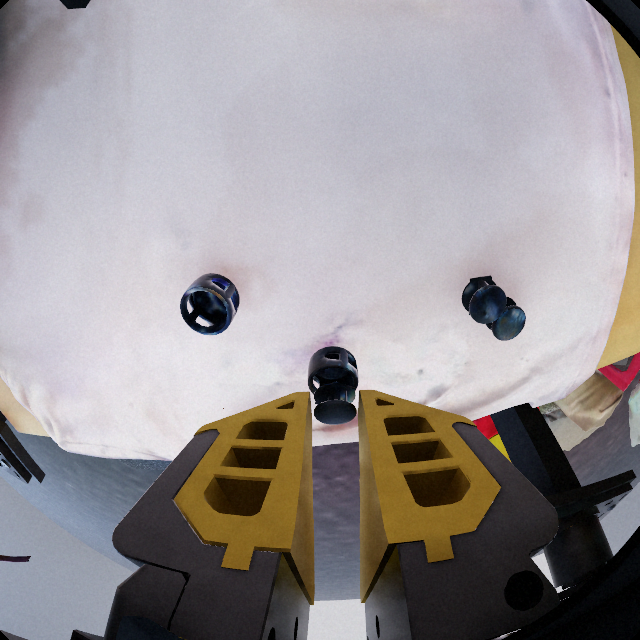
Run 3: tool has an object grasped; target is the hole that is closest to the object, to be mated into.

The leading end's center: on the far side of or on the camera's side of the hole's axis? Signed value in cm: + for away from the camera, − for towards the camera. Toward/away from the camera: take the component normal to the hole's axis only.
0.3
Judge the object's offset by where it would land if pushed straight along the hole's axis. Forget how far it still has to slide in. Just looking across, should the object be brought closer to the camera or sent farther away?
closer
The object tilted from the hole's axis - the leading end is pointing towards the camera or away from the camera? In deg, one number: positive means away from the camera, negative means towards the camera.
-12
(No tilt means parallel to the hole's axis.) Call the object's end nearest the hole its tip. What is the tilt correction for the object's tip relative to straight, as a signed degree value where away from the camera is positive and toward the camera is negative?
+12°
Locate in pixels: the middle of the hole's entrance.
(333, 384)
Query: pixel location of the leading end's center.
(334, 394)
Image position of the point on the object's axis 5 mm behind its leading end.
(335, 407)
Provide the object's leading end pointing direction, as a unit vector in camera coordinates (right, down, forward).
[0.01, -0.67, 0.74]
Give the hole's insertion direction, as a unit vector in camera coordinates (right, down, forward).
[0.02, -0.51, 0.86]
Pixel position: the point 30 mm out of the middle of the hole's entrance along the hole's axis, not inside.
(334, 465)
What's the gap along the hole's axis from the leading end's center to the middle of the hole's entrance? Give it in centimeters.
0.2 cm
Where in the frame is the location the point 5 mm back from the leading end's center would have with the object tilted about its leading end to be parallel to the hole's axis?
(334, 406)
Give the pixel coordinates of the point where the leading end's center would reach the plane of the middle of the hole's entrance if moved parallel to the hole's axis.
(334, 390)
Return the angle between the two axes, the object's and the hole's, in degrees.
12
